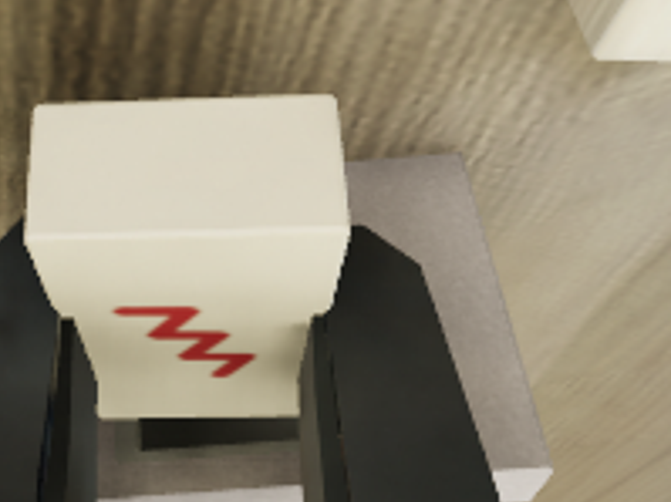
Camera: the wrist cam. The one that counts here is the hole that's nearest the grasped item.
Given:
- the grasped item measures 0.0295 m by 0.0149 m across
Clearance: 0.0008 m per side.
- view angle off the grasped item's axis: 18 deg
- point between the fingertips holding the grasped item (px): (193, 269)
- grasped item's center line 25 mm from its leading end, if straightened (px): (194, 282)
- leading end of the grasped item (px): (199, 368)
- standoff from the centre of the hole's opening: 8.6 mm
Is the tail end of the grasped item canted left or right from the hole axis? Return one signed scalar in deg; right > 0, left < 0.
0
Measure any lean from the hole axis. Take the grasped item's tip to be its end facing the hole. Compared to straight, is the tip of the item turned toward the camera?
No
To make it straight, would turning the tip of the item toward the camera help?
Yes
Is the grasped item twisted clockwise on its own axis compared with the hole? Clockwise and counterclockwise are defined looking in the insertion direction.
yes
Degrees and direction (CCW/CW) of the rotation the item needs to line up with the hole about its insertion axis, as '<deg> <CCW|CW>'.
3 CCW
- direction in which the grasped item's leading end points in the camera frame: [0.06, 0.45, 0.89]
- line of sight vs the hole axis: 24 deg
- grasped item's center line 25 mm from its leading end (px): (195, 305)
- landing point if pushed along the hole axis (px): (201, 392)
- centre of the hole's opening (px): (235, 392)
